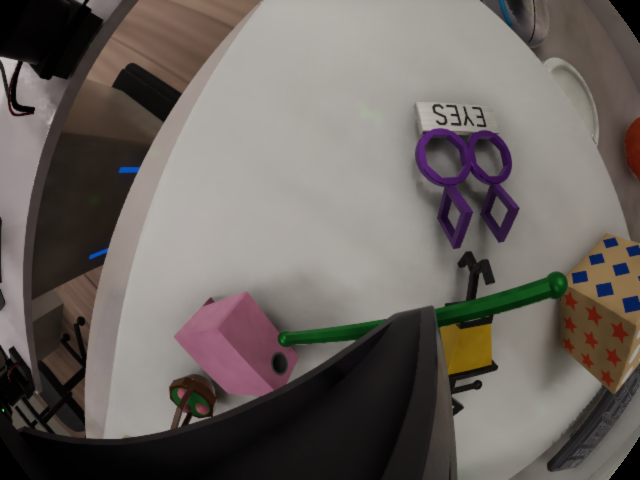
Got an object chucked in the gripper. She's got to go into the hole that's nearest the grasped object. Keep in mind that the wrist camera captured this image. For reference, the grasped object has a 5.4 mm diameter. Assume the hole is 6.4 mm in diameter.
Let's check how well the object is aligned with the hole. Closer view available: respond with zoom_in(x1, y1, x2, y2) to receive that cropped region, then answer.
zoom_in(240, 250, 390, 400)
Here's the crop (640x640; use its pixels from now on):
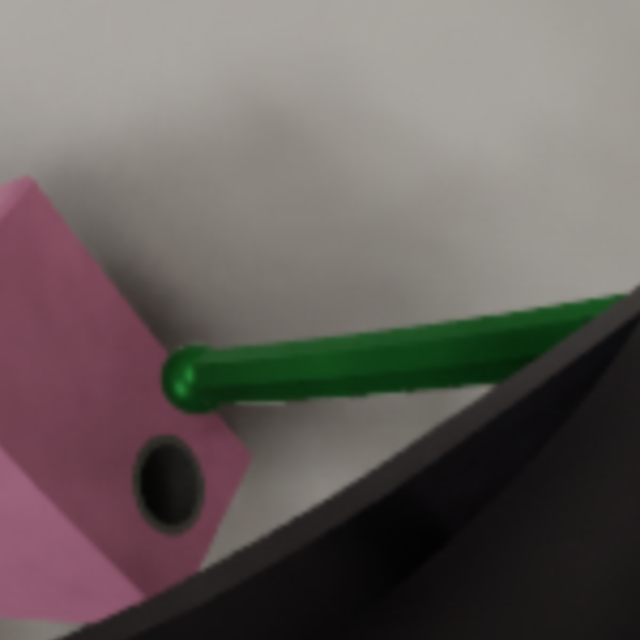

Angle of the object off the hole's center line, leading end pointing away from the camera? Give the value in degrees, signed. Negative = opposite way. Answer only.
6.3

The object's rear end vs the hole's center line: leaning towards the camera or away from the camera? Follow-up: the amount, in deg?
Towards, 6.3°

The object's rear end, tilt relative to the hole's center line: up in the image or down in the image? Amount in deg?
Down, 4.7°

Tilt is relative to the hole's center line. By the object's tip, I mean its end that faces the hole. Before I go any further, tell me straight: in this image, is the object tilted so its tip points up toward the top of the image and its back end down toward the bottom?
Yes

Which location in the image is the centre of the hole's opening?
[169, 485]

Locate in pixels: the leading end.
[172, 380]

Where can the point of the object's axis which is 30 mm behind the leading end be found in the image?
[522, 346]

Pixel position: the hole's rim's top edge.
[163, 444]

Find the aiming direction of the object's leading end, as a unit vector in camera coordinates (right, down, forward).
[-0.76, 0.30, 0.57]

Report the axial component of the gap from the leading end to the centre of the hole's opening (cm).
0.30 cm

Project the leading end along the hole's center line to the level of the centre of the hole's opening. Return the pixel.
[144, 385]
